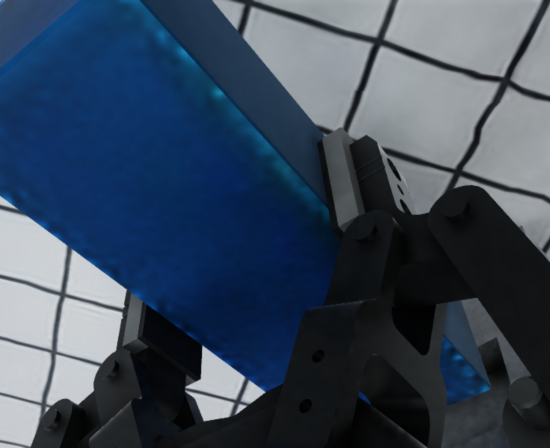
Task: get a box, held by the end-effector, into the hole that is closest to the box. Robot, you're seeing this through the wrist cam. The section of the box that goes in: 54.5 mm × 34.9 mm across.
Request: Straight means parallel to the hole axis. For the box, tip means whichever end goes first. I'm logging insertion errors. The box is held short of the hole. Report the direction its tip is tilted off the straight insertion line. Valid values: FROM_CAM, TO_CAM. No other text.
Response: FROM_CAM
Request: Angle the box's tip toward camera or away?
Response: toward
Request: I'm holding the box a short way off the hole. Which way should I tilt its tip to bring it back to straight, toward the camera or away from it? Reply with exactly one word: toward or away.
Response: toward
